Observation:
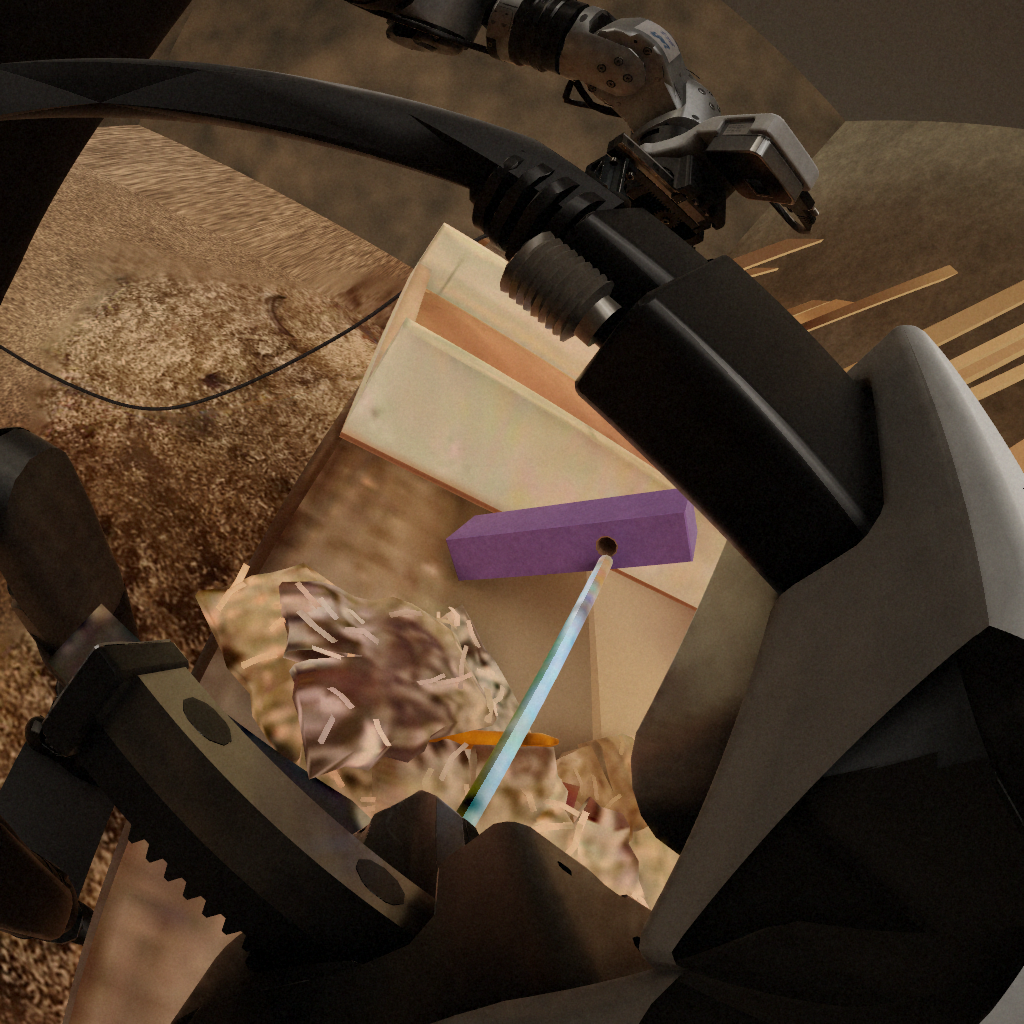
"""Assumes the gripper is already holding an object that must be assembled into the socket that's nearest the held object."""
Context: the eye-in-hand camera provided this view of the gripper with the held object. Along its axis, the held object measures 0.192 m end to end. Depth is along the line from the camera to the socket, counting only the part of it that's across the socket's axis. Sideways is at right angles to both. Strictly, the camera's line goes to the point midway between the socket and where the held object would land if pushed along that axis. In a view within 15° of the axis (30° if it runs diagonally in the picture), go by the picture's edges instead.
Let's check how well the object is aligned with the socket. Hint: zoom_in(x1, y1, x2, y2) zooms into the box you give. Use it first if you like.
zoom_in(560, 510, 660, 610)
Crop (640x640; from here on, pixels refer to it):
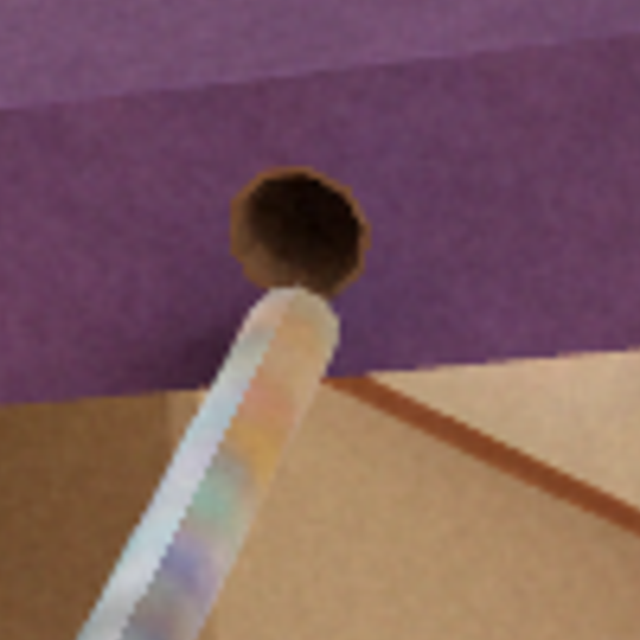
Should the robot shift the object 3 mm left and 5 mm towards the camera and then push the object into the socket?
Yes. It's already straight, so go ahead.
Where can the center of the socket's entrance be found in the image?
[298, 234]
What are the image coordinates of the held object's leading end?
[299, 319]
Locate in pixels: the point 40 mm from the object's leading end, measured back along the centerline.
[167, 581]
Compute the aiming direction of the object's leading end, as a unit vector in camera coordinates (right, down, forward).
[0.36, -0.32, 0.88]
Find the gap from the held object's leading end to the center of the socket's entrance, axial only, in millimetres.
2 mm
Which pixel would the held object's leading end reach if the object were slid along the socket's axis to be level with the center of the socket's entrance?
[304, 308]
